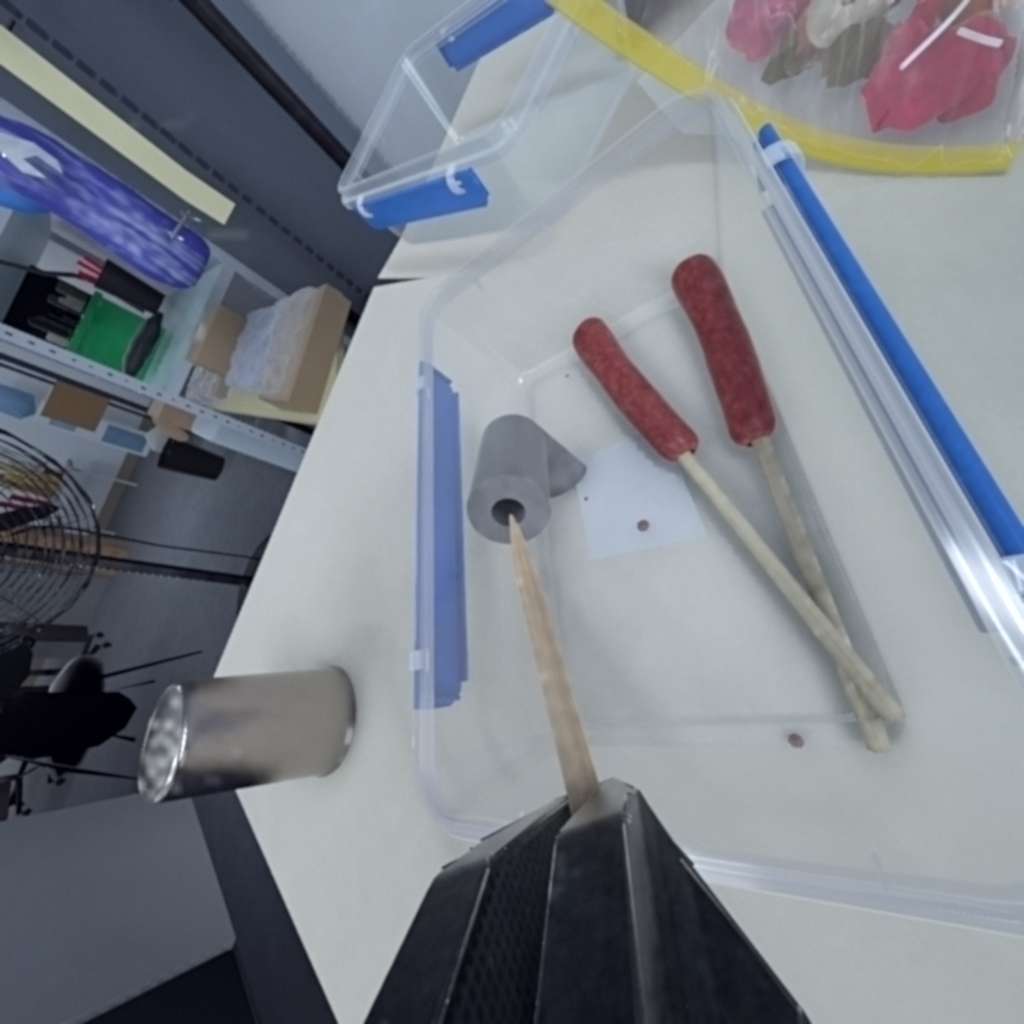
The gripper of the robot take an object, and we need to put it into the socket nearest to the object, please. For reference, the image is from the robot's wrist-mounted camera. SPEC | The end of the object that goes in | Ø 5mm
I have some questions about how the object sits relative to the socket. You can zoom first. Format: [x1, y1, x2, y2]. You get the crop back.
[450, 440, 600, 590]
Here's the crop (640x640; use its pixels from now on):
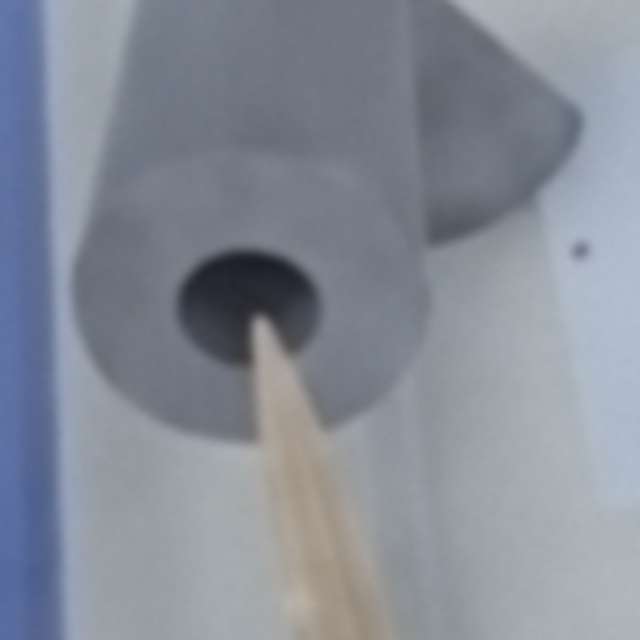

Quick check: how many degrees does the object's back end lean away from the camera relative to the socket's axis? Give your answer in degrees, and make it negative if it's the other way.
3

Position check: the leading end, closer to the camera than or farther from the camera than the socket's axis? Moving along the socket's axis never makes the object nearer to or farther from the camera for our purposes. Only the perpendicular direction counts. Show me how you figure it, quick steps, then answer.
Leading end at [258, 316], socket at [249, 309]
Gap along the axis ≈ 7.1 mm
Pushed straight in, it lands at [262, 253]
Its miss has a component of 56.8 px closer to the camera
Scale that way ≈ 12.17 px/mm
Offset = 56.8 / 12.17 = 4.7 mm
Answer: closer

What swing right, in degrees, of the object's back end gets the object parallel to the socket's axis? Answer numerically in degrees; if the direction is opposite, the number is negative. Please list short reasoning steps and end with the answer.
Leading end at [258, 316]
20 mm back along its center line: [320, 550]
If it were straight, that would be at [244, 535]
The difference has a component of 77.1 px right
At about 18.54 px/mm, that's 77.1 / 18.54 = 4.2 mm
Its back end leans asin(4.2 / 20) = 12° that way, so its leading end points left
Answer: -12
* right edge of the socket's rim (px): [323, 314]
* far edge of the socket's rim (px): [245, 368]
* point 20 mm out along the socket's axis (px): [234, 509]
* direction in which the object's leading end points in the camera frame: [-0.17, -0.63, 0.76]
